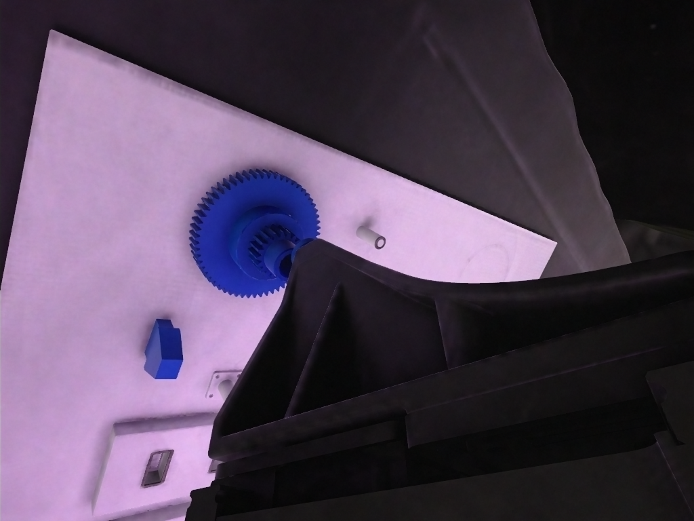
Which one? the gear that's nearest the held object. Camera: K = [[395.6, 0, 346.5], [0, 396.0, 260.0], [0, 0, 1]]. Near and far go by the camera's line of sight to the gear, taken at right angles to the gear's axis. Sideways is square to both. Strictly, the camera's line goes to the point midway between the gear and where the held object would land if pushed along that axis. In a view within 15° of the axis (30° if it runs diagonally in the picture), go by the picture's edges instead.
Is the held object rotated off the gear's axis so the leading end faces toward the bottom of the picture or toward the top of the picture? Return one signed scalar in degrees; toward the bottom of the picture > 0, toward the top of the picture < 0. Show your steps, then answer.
Leading end at [307, 254]
10 mm back along its center line: [318, 263]
If it were straight, that would be at [319, 264]
The difference has a component of 0.1 px toward the top of the picture
At about 2.57 px/mm, that's 0.1 / 2.57 = 0.0 mm
Its tail end leans asin(0.0 / 10) = 0° that way
Answer: 0
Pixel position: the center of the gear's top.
[291, 265]
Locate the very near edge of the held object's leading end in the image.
[295, 244]
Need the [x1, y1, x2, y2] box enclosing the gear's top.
[274, 248, 307, 282]
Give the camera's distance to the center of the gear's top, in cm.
16.5 cm
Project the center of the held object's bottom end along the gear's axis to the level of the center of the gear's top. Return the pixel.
[304, 252]
